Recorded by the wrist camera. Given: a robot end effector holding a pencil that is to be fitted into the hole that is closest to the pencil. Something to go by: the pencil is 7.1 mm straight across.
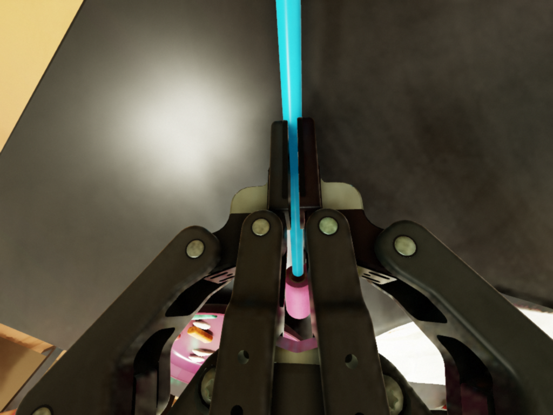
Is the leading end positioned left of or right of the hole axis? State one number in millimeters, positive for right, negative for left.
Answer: 0
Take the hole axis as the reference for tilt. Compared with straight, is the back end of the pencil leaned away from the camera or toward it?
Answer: Toward the camera
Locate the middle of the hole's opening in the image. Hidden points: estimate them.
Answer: (297, 275)
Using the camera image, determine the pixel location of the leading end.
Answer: (297, 272)
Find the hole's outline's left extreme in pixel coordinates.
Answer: (290, 275)
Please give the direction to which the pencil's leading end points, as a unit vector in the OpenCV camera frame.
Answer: [0.08, 0.78, 0.62]
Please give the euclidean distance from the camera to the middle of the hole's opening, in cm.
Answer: 15.3 cm
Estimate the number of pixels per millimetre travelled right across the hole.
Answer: 1.5
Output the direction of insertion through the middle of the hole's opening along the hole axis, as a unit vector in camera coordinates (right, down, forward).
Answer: [0.08, 0.83, 0.55]
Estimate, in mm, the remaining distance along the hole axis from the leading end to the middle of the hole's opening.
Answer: 4 mm
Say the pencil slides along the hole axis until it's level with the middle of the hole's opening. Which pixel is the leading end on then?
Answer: (298, 275)
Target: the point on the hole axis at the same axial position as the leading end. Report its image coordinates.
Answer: (297, 271)
